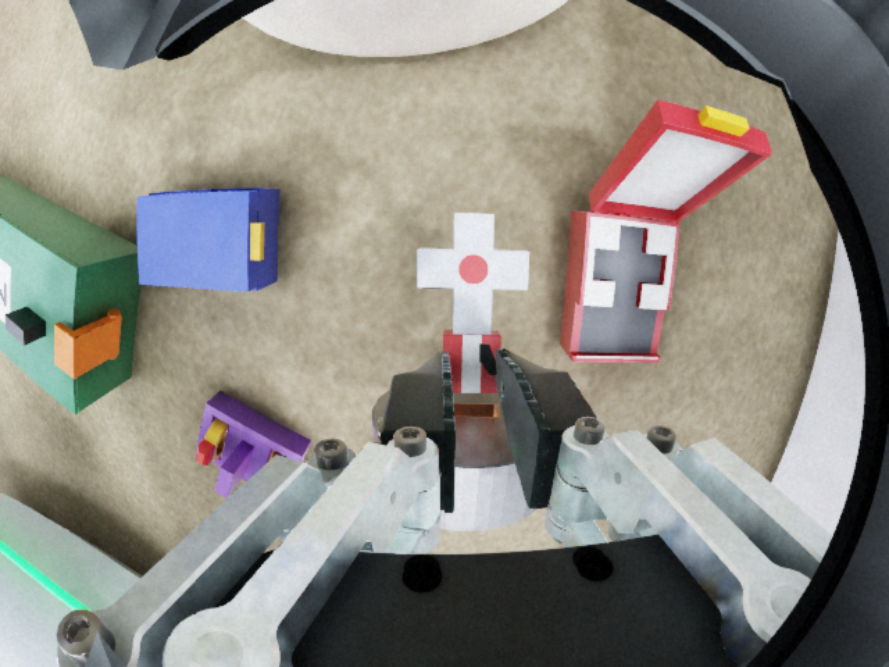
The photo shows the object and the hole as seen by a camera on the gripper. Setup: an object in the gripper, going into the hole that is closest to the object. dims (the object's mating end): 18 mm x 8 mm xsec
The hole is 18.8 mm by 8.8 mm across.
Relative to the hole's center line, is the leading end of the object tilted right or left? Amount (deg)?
1 degree right

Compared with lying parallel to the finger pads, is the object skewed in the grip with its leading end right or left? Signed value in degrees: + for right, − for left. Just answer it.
0

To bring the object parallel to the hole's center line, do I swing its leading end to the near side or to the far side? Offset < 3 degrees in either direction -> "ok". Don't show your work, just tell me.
far side

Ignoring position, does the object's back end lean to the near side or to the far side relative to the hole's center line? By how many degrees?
4 degrees to the far side

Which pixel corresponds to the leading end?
x=470, y=388

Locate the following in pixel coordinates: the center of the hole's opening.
x=468, y=409

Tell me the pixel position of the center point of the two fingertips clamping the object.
x=470, y=358

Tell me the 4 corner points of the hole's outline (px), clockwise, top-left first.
x=440, y=403, x=494, y=404, x=497, y=416, x=439, y=415

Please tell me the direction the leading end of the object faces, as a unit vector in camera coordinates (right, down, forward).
[-0.01, 0.97, 0.24]

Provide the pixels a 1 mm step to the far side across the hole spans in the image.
1.4

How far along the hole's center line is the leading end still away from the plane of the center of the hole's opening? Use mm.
8.1 mm

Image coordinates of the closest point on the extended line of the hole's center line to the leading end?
x=469, y=388

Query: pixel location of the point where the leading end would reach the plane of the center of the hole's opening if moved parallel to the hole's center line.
x=468, y=410

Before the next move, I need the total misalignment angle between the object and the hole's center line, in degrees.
4
